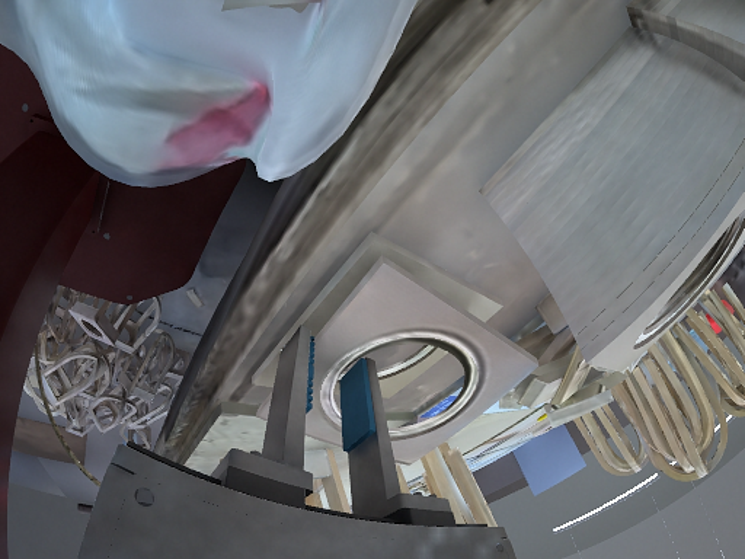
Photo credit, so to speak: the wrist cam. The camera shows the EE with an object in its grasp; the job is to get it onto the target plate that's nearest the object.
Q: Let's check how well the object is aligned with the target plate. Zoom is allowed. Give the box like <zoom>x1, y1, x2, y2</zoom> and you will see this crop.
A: <zoom>180, 159, 580, 559</zoom>
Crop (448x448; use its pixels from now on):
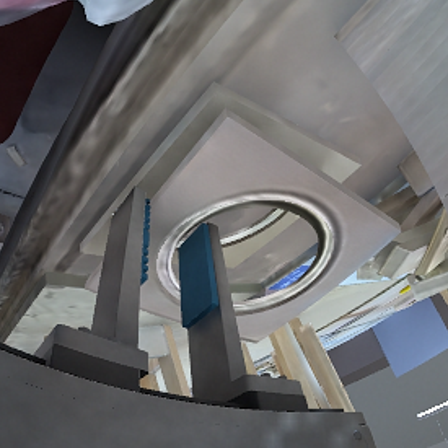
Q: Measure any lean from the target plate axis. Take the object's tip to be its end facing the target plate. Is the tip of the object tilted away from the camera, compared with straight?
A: Yes
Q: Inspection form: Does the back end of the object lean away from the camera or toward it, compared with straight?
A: The back end leans 18.5° toward the camera.
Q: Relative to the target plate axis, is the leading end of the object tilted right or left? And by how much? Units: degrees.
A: 7.1 deg right
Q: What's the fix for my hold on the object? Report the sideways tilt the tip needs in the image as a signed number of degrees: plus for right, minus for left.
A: -7.1°
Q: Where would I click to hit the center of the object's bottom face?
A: (246, 259)
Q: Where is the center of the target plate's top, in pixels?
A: (228, 210)
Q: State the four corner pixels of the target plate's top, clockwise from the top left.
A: (217, 89), (362, 164), (233, 268), (78, 252)
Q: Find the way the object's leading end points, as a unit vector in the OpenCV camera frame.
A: [-0.10, -0.50, 0.86]
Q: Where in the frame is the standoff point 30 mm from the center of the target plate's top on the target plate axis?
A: (247, 256)
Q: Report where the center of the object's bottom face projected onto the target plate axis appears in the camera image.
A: (248, 259)
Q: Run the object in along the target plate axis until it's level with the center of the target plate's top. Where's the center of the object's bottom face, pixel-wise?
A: (227, 211)
